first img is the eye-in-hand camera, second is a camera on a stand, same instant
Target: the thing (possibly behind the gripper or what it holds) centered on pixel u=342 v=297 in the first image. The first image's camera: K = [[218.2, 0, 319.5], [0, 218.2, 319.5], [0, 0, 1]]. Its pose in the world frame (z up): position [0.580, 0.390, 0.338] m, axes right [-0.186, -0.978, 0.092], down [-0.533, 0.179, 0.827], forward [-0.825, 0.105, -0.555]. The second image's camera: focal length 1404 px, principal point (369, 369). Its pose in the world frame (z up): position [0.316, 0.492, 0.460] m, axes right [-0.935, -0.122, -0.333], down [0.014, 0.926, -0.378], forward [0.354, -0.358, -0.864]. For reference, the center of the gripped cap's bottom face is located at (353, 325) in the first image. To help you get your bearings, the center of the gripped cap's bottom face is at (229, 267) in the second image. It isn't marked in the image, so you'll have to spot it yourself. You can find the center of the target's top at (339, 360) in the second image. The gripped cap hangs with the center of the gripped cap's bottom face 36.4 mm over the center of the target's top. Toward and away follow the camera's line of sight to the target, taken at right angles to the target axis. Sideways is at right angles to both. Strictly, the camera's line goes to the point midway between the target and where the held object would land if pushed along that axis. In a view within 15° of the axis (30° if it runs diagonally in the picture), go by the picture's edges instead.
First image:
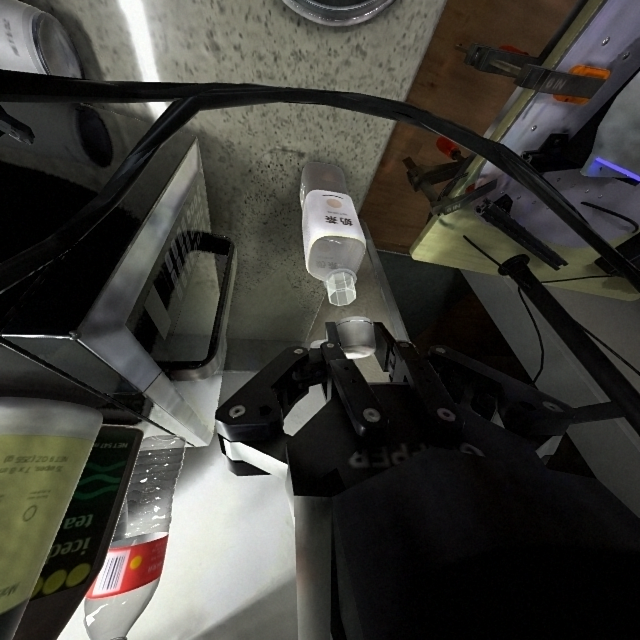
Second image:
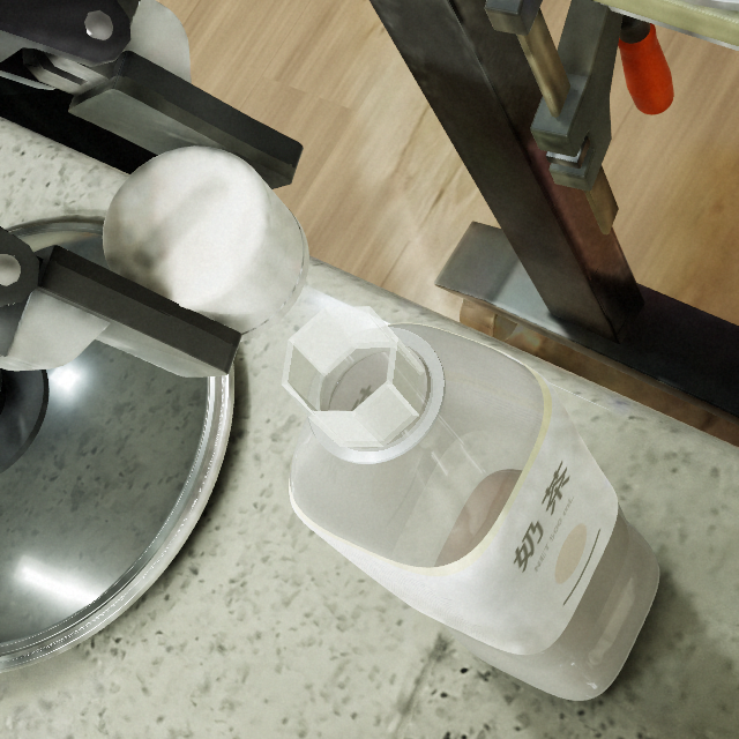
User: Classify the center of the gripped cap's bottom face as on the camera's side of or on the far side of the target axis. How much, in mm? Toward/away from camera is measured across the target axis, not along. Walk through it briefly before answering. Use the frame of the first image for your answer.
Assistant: The first image: leading end at (353, 325), target at (342, 297)
The second image: leading end at (229, 267), target at (339, 360)
Let g be the gap along the axis, d the offset away from the first image's camera, and s the offset to the right in the first image
s ≈ 4.0 mm
In the first image it looks 22.9 mm out along the axis: 0.78 g + 0.62 d - 0.01 s = 22.9
In the second image it looks 26.6 mm out along the axis: 0.52 g - 0.59 d + 0.61 s = 26.6
Solving: g = 36.4 mm, d = -8.8 mm
Answer: 8.8 mm to the camera's side

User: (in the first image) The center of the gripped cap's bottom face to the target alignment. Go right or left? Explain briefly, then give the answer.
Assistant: Leading end at (353, 325), target at (342, 297)
Gap along the axis ≈ 36.4 mm
Pushed straight on, it lands at (345, 290)
Its miss has a component of 4.5 px right
Scale that way ≈ 1.13 px/mm
Offset = 4.5 / 1.13 = 4.0 mm
Answer: Left

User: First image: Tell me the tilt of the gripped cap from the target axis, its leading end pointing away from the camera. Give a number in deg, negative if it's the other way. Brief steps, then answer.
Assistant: Leading end at (353, 325)
20 mm back along its center line: (355, 349)
If it were straight, that would be at (357, 348)
The difference has a component of 1.3 px away from the camera
At about 0.58 px/mm, that's 1.3 / 0.58 = 2.2 mm
Its rear end leans asin(2.2 / 20) = 6° that way, so its leading end points towards the camera
Answer: -6

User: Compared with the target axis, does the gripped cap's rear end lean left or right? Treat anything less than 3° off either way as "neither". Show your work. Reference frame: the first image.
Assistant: Leading end at (353, 325)
20 mm back along its center line: (355, 349)
If it were straight, that would be at (357, 348)
The difference has a component of 3.0 px left
At about 1.37 px/mm, that's 3.0 / 1.37 = 2.2 mm
Its rear end leans asin(2.2 / 20) = 6° that way, so its leading end points right
Answer: Left
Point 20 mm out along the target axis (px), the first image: (346, 315)
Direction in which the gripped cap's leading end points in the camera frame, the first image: [-0.01, -0.90, 0.44]
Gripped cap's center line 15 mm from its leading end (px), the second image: (201, 238)
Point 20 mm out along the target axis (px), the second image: (303, 320)
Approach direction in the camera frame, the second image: [0.33, 0.38, 0.86]
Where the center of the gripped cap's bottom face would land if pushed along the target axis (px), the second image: (302, 344)

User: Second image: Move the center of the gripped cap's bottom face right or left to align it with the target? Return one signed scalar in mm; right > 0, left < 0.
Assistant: 3.4
